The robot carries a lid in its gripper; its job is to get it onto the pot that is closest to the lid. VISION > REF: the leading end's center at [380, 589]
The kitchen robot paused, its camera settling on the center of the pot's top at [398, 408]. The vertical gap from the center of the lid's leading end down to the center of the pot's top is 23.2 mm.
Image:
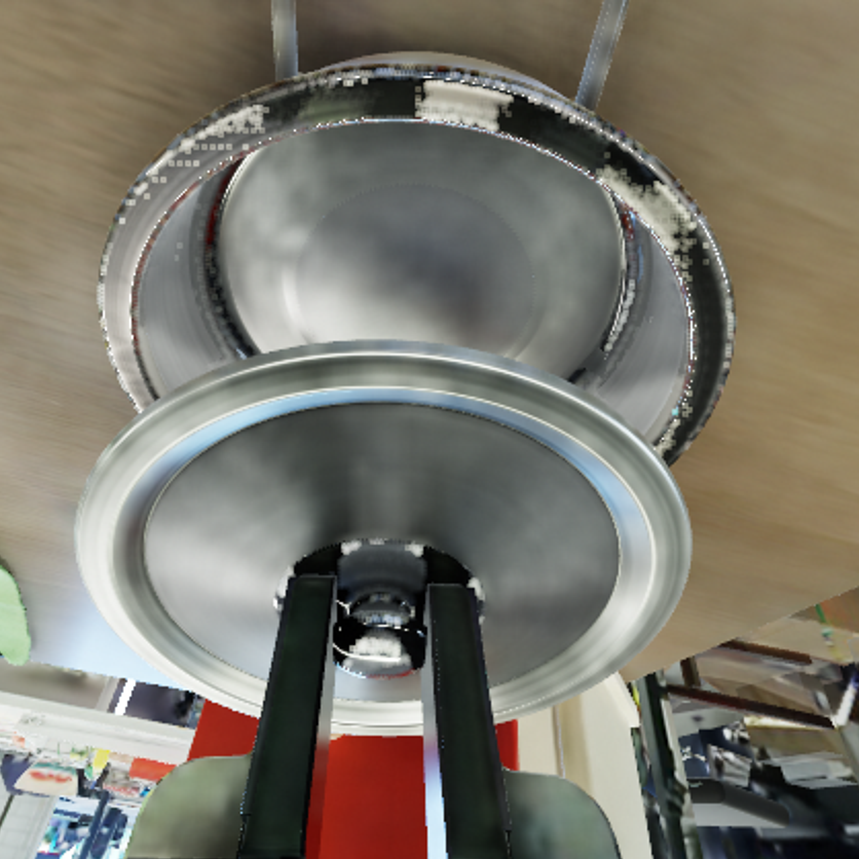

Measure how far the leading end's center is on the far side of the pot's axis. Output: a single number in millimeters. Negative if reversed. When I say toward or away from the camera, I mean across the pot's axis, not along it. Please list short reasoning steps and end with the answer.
Leading end at [380, 589], pot at [398, 408]
Gap along the axis ≈ 23.2 mm
Pushed straight on, it lands at [393, 480]
Its miss has a component of 71.7 px away from the camera
Scale that way ≈ 3.37 px/mm
Offset = 71.7 / 3.37 = 21.3 mm
So: 21.3
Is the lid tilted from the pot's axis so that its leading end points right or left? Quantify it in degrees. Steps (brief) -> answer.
Leading end at [380, 589]
10 mm back along its center line: [379, 641]
If it were straight, that would be at [373, 646]
The difference has a component of 5.1 px right
At about 6.21 px/mm, that's 5.1 / 6.21 = 0.8 mm
Its tail end leans asin(0.8 / 10) = 5° that way, so its leading end points left
So: 5° left
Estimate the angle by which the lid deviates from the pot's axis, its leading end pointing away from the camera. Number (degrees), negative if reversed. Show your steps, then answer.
If it were straight, the lid would be seen about 66° from end-on
It's seen about 54° from end-on
Its tail end leans 66 - 54 = 12° towards the camera, so its leading end points away from the camera
So: 12
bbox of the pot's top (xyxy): [96, 65, 738, 551]
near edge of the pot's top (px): [439, 65]
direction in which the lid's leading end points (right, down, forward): [0.02, -0.63, 0.78]
